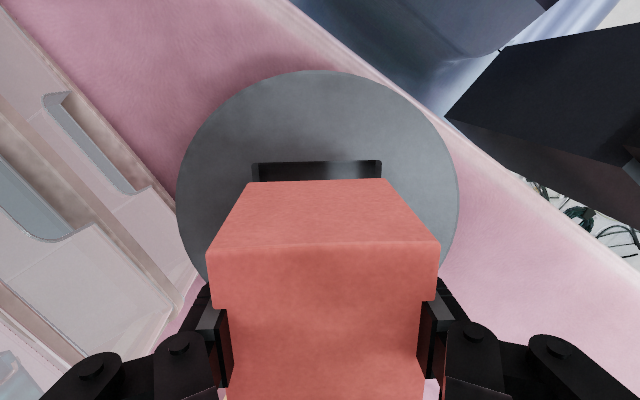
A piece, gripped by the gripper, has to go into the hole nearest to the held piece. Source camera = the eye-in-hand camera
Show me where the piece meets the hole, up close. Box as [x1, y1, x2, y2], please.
[150, 80, 470, 400]
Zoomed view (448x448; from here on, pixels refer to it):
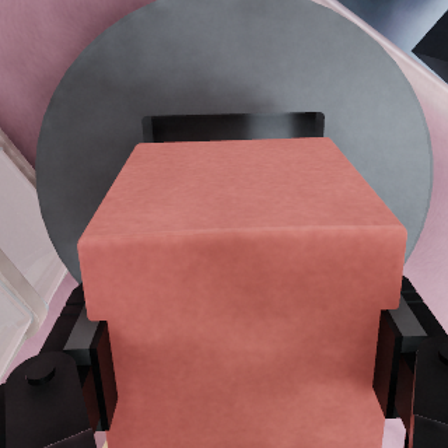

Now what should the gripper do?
It's lined up and straight, so slide it straight in.

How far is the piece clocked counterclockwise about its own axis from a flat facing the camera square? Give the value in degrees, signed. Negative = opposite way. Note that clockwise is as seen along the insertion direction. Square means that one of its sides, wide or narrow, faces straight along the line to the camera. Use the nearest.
-2.3
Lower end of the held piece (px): [235, 228]
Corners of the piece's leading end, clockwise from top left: [134, 142], [330, 135], [322, 302], [152, 309]
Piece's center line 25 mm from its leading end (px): [238, 263]
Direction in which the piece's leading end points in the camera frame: [-0.04, -0.34, 0.94]
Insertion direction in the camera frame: [-0.01, -0.35, 0.94]
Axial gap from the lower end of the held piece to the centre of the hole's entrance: 26.7 mm
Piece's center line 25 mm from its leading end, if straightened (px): [236, 265]
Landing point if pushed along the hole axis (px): [235, 198]
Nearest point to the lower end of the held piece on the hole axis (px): [234, 228]
